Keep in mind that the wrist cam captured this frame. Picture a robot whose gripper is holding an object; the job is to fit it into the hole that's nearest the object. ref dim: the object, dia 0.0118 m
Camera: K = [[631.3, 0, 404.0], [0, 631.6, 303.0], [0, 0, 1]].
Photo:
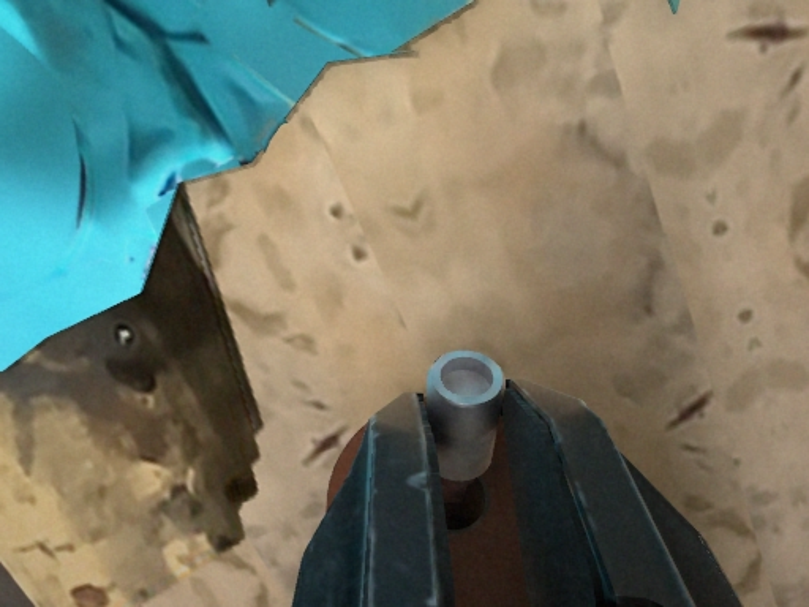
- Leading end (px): (451, 501)
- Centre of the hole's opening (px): (451, 496)
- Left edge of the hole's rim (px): (417, 492)
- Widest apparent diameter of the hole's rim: 69 px
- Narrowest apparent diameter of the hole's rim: 63 px
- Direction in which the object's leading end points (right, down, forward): [-0.02, 0.74, 0.67]
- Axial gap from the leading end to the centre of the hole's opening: 6.3 mm
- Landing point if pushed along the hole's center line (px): (449, 516)
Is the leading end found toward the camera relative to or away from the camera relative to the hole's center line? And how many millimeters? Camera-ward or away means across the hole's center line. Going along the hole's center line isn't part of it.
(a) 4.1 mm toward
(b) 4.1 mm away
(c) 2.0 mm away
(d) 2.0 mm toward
a
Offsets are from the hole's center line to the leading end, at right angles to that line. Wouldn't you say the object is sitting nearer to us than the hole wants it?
Yes
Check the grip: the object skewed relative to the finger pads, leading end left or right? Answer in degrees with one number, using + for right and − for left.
-1
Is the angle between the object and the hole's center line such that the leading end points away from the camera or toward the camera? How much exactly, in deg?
Toward, 5°
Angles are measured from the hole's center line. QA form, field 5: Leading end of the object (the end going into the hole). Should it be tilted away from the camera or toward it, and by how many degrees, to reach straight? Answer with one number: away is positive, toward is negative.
5°
